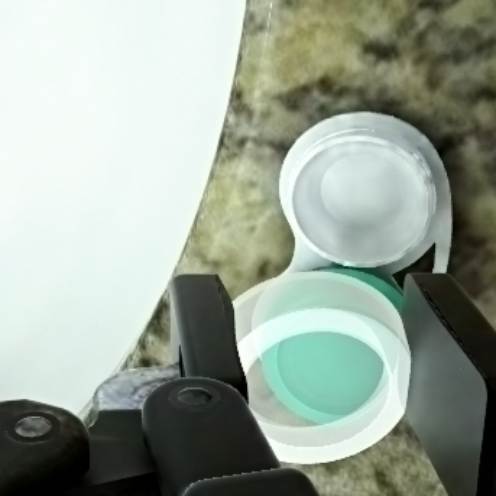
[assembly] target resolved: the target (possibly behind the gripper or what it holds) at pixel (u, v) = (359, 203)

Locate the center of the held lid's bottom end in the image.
(305, 354)

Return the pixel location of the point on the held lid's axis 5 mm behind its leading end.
(310, 374)

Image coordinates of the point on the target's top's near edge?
(372, 136)

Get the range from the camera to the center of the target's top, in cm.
21.5 cm

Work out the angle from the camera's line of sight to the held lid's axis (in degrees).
39

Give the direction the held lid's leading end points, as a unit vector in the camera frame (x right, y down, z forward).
[0.01, -0.46, 0.89]

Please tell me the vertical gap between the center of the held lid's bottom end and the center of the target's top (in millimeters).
42.3

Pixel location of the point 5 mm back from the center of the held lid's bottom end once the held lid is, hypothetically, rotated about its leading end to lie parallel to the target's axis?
(301, 371)

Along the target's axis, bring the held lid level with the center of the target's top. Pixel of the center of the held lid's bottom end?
(329, 243)

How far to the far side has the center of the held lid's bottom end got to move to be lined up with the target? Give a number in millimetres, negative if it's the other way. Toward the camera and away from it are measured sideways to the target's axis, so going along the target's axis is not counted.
-9.4

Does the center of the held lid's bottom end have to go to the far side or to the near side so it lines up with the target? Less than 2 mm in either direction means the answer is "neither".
near side

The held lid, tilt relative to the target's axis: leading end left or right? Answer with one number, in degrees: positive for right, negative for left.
-17

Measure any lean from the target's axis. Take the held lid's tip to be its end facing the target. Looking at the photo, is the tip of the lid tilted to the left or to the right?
To the left.

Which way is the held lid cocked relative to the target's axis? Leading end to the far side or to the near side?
near side

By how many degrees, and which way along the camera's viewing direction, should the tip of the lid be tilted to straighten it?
5° away from the camera
